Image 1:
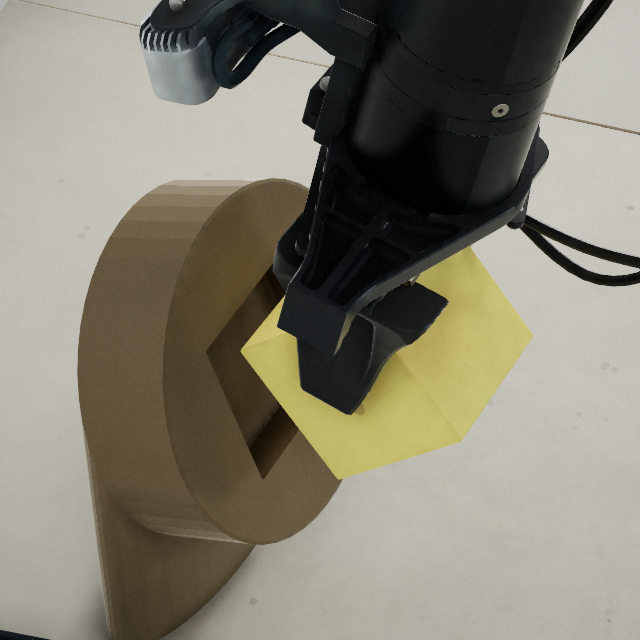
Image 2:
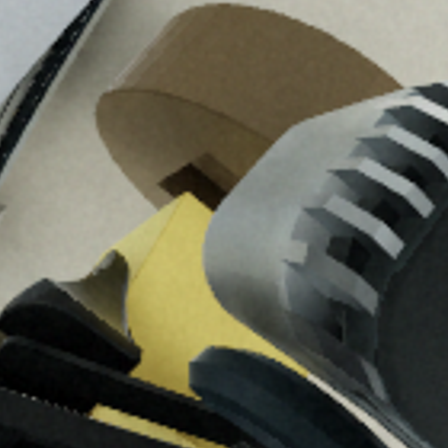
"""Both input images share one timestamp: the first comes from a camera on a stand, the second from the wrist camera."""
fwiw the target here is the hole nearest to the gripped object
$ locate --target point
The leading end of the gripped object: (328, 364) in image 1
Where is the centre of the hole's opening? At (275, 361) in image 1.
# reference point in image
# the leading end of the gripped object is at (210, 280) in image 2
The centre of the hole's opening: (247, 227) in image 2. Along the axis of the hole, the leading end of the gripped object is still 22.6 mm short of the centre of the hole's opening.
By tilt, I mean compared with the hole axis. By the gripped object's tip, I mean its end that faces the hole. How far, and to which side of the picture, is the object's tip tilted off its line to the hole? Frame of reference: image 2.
7.6° to the left
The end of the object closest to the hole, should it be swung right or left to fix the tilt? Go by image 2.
It should be swung right.
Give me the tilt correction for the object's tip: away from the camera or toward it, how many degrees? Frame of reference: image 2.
Toward the camera, 19.7°
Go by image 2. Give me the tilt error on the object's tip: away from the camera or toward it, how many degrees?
Away from the camera, 19.7°
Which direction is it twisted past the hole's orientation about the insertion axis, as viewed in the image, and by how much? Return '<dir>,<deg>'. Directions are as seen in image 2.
clockwise,3.1
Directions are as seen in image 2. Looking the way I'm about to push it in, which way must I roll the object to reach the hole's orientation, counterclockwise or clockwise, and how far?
Counterclockwise, 3.1°.
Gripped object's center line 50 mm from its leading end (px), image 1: (428, 327)
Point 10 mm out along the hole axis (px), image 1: (298, 363)
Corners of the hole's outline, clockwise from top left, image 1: (287, 243), (340, 371), (262, 480), (205, 351)
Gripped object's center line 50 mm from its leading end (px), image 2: (144, 409)
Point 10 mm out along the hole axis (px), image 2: (231, 250)
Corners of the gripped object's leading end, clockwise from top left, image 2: (102, 252), (187, 189), (332, 313), (226, 345)
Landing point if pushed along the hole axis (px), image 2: (247, 227)
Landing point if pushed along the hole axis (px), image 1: (275, 361)
